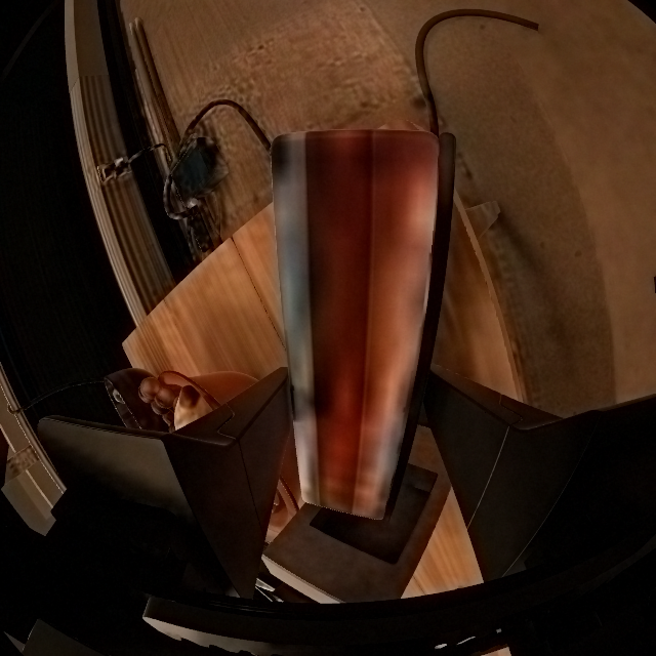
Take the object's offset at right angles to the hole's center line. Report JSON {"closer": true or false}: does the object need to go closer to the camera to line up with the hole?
{"closer": true}
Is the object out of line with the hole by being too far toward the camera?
No
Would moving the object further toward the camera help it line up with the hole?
Yes
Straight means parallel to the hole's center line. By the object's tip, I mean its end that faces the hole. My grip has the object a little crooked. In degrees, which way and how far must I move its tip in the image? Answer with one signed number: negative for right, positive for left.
-1.7°
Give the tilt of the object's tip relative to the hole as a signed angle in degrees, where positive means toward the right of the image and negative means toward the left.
-1.7°
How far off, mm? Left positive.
10.4 mm
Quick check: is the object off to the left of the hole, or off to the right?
It's off to the left.
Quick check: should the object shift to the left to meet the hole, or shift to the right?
It should shift to the right.
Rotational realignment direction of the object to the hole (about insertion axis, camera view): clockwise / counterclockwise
clockwise
